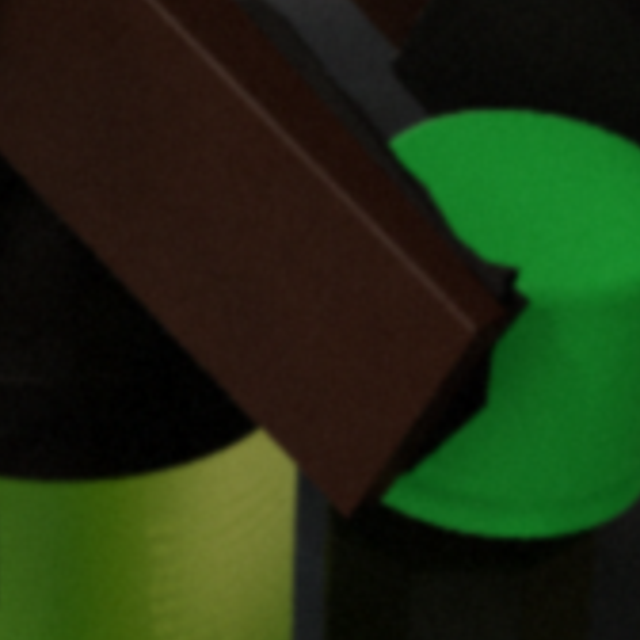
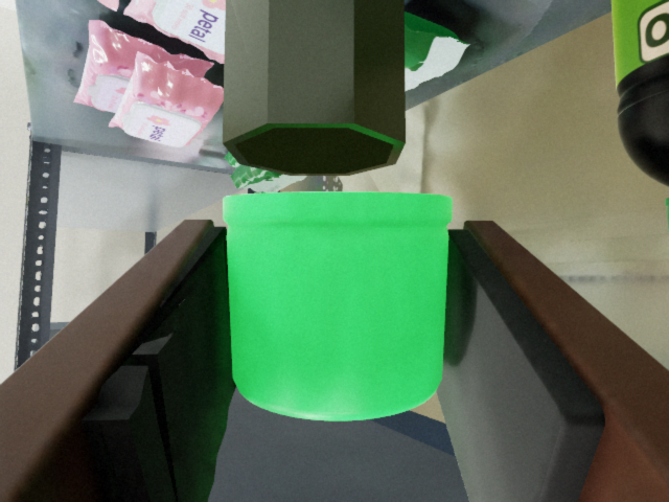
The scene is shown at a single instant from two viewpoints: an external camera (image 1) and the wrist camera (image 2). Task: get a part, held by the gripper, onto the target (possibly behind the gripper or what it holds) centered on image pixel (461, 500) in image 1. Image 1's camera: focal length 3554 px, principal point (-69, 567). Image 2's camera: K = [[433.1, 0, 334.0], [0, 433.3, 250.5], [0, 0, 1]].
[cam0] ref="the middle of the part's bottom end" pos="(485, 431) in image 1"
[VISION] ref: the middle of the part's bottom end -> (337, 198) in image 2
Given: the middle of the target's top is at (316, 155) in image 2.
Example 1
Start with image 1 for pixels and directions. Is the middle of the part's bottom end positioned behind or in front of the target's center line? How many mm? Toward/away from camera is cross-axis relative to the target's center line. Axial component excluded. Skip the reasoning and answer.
2.3 mm behind
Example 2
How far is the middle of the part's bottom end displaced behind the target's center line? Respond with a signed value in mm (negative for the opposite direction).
2.3
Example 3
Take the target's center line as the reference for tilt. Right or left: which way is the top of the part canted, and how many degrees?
Right, 7 degrees
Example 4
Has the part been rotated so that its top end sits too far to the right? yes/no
yes
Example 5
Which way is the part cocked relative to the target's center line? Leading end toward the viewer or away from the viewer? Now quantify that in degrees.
5° away
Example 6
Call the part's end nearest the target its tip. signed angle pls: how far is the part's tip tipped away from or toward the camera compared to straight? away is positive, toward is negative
+5°
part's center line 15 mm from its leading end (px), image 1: (514, 292)
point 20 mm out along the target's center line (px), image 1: (474, 304)
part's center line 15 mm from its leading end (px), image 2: (337, 307)
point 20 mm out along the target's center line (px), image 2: (316, 301)
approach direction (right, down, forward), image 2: [0.00, -1.00, 0.07]
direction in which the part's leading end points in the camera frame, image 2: [0.00, -1.00, -0.08]
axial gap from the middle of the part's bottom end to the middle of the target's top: 6.0 mm
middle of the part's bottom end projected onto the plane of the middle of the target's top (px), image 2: (337, 154)
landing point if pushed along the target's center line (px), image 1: (481, 488)
